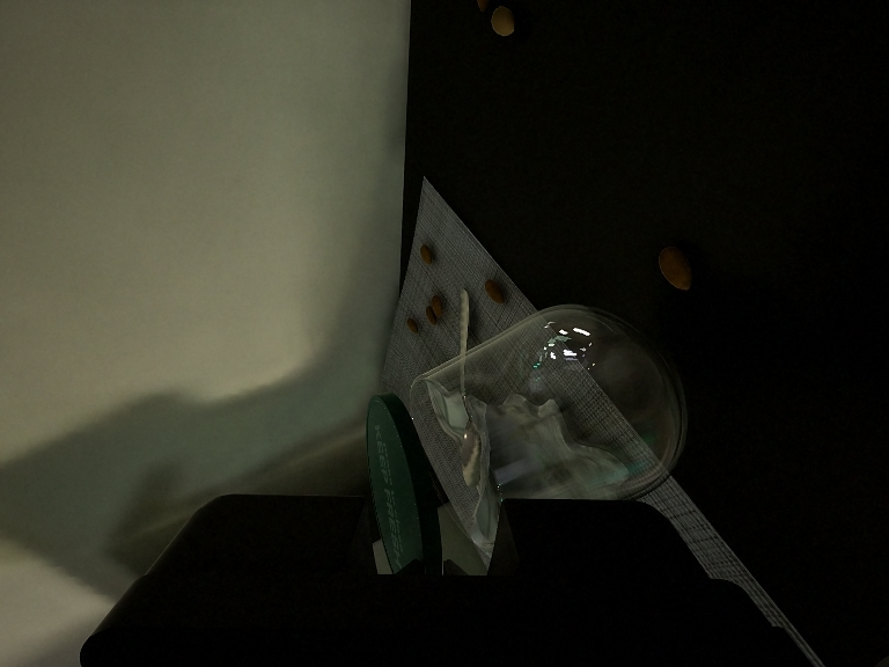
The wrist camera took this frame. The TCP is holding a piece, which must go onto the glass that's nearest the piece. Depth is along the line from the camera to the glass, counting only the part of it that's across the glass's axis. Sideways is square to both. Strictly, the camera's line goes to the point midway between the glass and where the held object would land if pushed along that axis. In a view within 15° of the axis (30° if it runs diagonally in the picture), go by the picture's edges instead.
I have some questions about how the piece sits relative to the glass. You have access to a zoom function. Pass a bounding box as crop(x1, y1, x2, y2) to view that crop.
crop(200, 287, 580, 667)
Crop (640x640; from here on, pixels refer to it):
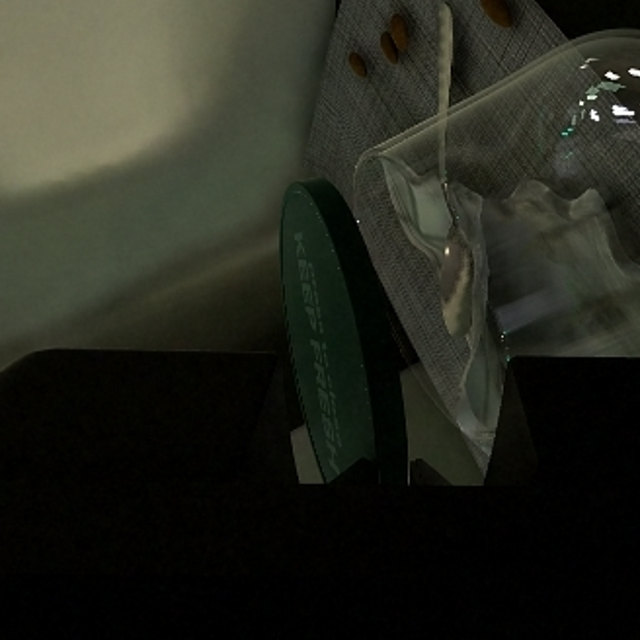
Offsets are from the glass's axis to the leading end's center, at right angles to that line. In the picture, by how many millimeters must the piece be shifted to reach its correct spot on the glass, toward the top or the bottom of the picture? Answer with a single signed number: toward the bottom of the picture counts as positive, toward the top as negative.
-2.5 mm
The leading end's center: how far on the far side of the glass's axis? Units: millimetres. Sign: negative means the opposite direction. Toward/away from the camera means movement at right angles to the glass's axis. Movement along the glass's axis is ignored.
31.4
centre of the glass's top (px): [418, 292]
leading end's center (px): [343, 342]
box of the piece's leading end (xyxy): [300, 177, 409, 532]
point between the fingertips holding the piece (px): [388, 476]
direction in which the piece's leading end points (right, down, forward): [0.92, -0.11, 0.39]
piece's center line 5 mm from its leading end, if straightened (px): [325, 350]
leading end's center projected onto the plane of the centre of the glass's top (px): [387, 319]
